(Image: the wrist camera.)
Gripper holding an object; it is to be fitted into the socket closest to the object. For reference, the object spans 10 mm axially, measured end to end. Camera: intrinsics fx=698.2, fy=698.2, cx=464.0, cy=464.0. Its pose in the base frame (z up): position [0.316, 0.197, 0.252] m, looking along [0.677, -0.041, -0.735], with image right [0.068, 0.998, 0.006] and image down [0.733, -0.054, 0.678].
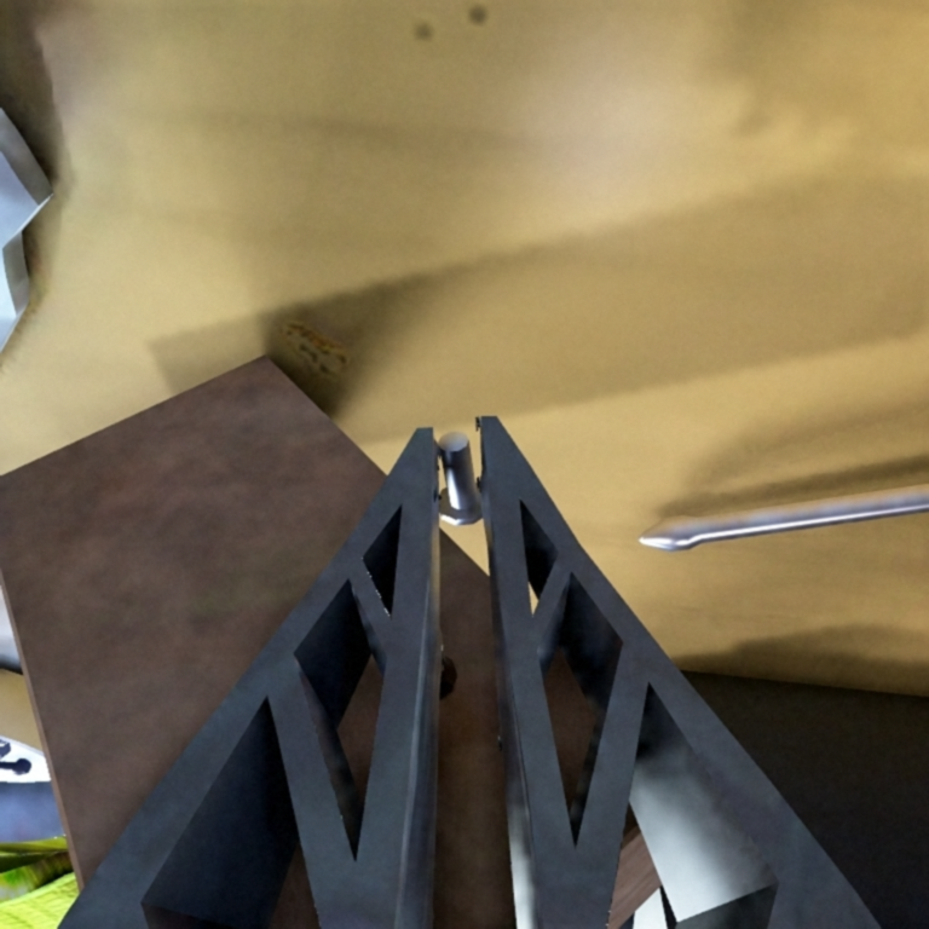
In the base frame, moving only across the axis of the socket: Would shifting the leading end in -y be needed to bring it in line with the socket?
yes

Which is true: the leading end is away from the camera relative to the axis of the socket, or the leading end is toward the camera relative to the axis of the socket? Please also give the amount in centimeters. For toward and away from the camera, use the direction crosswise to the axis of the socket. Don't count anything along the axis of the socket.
away, 0.7 cm

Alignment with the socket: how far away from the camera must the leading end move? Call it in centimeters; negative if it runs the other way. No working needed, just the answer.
-0.7

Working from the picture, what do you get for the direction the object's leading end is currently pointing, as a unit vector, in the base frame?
[1.00, 0.05, -0.01]

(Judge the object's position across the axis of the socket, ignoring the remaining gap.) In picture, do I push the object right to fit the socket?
No

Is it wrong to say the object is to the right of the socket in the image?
No

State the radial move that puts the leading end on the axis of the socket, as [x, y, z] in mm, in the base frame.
[0.3, -6.0, 8.6]

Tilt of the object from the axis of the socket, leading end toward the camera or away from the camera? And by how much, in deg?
away, 1 degree
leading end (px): (465, 511)
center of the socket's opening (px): (428, 676)
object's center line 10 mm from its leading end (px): (452, 436)
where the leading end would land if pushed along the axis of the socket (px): (482, 605)
